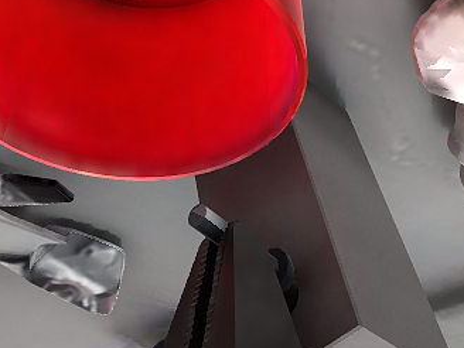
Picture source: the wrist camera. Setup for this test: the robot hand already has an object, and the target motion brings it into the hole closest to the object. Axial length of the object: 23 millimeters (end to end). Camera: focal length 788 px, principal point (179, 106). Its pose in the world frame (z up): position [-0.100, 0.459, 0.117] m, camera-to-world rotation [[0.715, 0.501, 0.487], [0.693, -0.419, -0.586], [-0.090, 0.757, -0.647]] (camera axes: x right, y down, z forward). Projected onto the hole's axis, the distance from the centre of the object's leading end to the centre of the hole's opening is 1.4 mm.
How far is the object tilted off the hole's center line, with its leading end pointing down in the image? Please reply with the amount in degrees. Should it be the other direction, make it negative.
4
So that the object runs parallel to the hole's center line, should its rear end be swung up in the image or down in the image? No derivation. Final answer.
Down
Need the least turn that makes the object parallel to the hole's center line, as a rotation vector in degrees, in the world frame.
[0, 3, 3]
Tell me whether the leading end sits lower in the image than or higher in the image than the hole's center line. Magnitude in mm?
Higher, 3.1 mm
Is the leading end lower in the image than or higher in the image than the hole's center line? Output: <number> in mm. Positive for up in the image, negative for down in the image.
3.1
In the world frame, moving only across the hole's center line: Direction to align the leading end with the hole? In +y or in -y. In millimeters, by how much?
-y, 2.1 mm
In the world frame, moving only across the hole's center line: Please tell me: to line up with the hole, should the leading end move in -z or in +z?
+z
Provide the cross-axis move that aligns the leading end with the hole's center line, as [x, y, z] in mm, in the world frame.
[0.0, -2.1, 2.3]
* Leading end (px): (284, 279)
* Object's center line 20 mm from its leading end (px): (203, 219)
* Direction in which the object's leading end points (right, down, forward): [0.68, 0.56, 0.48]
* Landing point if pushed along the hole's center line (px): (289, 282)
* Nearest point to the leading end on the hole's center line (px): (274, 295)
